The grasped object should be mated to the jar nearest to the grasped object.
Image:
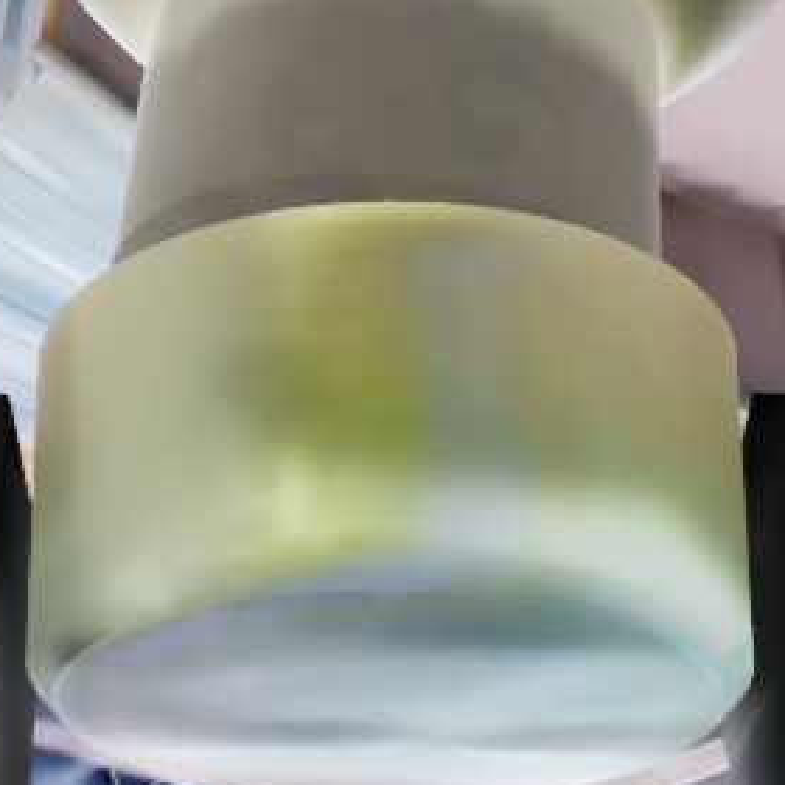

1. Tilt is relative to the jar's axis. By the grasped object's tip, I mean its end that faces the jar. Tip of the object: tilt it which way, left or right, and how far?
5.2° to the right
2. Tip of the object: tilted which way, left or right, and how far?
5.2° to the left
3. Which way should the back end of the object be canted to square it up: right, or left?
It should be canted left.
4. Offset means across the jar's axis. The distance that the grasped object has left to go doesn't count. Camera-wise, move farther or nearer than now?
Farther
